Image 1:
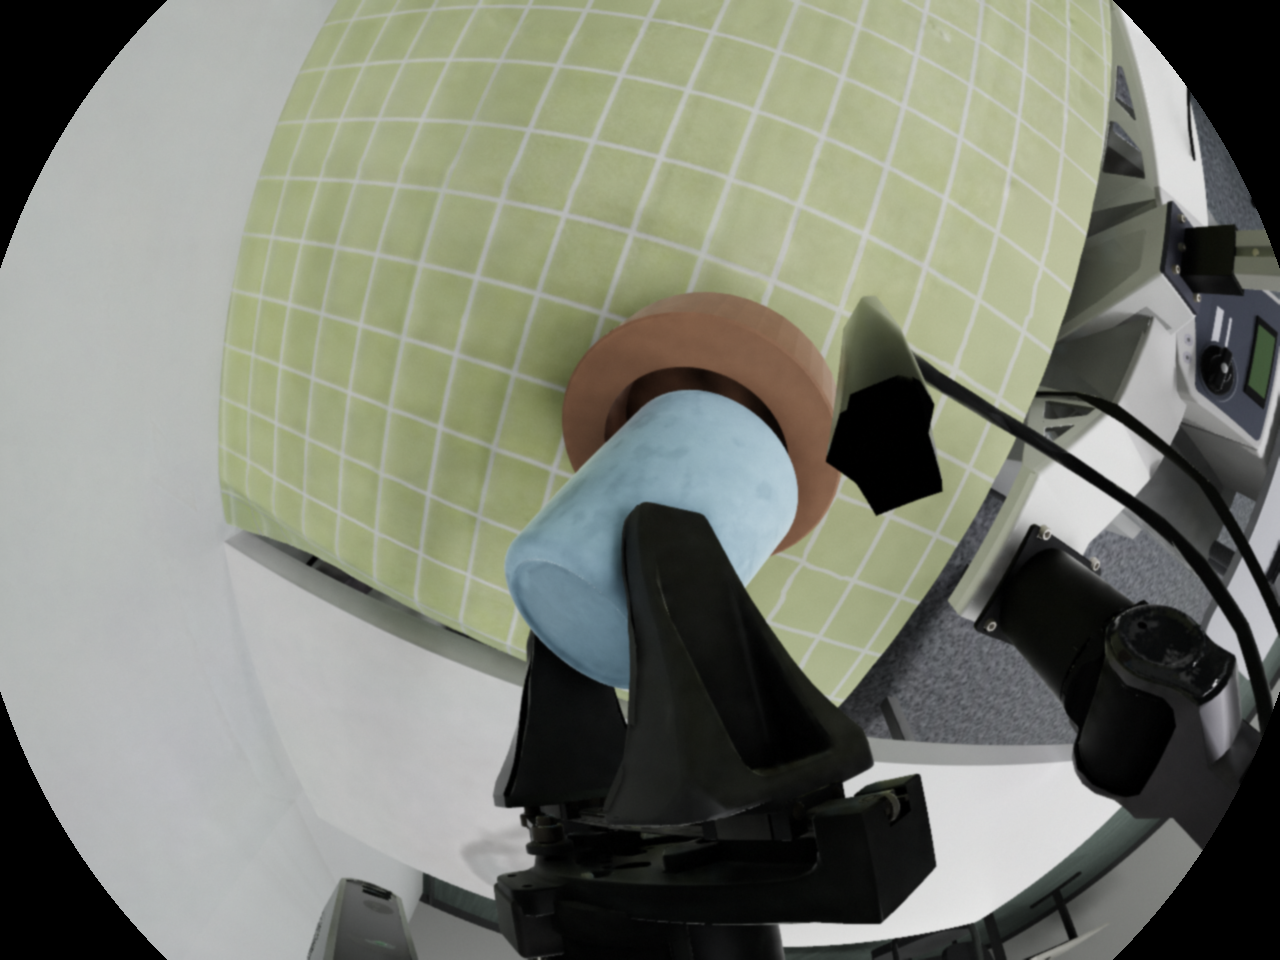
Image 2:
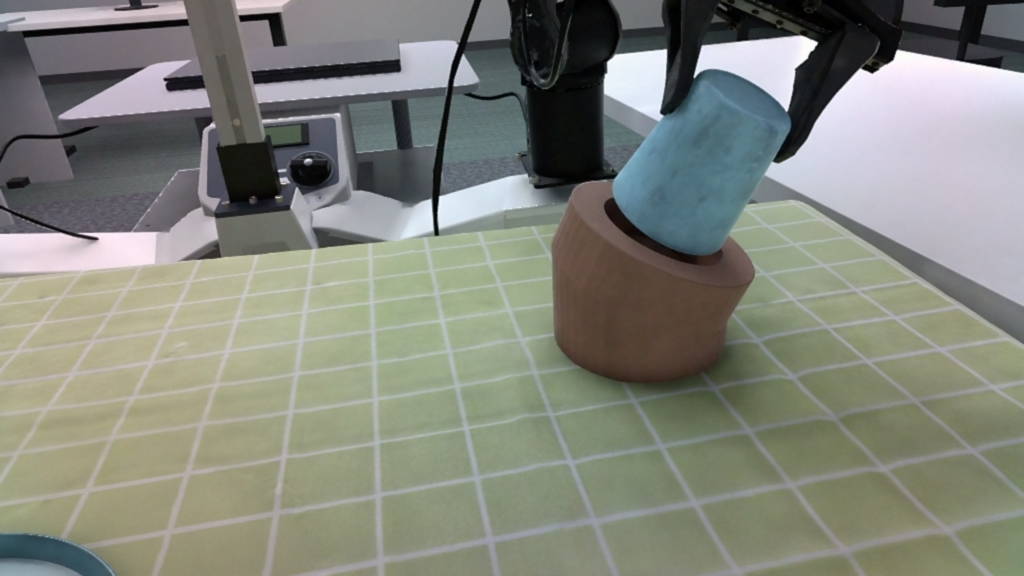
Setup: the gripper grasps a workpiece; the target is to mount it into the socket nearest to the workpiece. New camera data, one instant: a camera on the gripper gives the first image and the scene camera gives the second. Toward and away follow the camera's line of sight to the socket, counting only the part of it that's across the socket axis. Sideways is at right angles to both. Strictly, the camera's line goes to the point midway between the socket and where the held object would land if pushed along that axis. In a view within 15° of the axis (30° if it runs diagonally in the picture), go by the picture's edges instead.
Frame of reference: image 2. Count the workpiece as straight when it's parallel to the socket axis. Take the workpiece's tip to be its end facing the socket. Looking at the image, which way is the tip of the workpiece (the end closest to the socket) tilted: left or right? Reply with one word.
left
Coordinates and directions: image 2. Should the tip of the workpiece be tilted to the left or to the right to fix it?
The tip should be tilted to the right.
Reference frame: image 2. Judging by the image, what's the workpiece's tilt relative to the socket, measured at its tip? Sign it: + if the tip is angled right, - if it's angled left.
-7°
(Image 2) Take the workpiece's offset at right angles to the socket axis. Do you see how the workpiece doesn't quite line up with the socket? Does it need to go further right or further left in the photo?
It needs to go further right.
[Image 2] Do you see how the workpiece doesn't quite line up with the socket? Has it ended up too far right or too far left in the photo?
It's ended up too far left.
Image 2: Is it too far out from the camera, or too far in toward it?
Too far out from the camera, 8.4 mm.
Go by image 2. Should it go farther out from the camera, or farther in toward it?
Farther in toward the camera, 8.4 mm.
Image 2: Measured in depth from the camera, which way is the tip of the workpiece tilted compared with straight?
Away from the camera
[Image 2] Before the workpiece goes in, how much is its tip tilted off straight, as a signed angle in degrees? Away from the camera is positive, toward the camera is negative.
+9°
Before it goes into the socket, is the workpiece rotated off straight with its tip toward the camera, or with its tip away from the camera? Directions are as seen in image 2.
It's rotated with its tip away from the camera.
